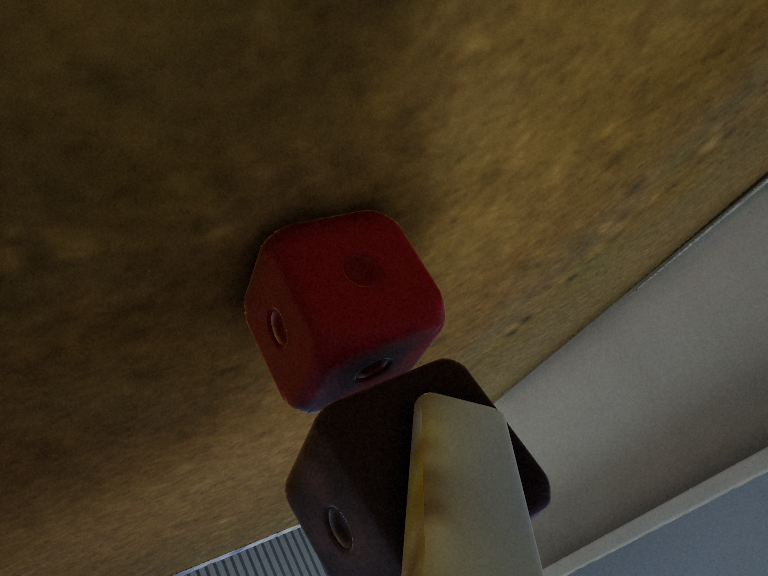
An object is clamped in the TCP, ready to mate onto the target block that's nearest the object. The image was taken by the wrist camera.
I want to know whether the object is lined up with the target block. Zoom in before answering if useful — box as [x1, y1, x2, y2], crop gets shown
[140, 190, 470, 520]
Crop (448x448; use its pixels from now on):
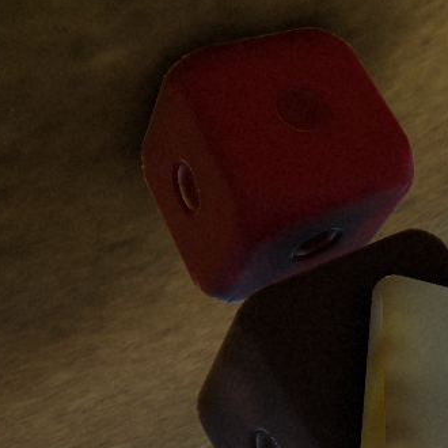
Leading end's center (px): [305, 310]
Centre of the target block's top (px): [316, 245]
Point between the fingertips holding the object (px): [381, 361]
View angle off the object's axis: 73 degrees
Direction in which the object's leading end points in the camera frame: [-0.53, -0.73, 0.43]
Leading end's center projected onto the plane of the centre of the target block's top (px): [278, 259]
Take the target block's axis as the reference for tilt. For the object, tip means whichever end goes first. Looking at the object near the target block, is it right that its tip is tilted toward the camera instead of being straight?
No
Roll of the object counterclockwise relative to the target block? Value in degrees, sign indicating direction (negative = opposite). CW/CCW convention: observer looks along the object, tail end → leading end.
-1
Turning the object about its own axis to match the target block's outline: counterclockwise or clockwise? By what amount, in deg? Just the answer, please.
Counterclockwise, 1 degree
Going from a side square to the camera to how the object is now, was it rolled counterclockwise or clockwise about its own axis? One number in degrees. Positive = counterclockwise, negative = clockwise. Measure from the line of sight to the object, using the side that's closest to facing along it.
-31
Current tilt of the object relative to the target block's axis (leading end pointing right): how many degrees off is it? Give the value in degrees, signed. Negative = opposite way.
-5
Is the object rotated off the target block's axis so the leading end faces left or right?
Left
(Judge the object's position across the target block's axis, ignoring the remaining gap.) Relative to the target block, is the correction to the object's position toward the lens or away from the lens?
Away from the lens
